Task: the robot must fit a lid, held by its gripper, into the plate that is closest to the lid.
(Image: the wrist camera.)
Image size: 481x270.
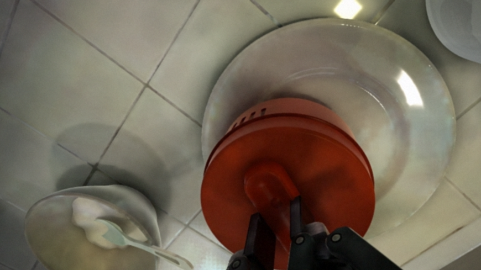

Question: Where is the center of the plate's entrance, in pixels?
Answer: (322, 157)
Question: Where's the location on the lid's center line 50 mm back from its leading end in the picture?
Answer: (286, 199)
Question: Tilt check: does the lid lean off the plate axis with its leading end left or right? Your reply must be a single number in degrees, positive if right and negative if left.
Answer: 0
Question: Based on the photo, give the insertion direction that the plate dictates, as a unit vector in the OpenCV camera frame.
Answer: [0.07, -0.46, 0.88]
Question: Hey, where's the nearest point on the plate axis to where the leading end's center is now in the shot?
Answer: (323, 160)
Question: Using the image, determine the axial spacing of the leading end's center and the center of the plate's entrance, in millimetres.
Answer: 5.3 mm
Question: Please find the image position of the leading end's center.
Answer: (288, 165)
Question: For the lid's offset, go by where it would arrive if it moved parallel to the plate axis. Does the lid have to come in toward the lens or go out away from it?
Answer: in
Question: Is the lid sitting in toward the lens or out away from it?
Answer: out
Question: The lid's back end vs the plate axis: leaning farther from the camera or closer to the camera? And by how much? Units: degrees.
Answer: 0 degrees
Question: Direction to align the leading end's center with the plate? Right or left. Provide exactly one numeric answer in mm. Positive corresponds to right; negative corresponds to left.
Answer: 29.1
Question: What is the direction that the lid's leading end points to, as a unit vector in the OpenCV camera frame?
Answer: [0.07, -0.46, 0.89]
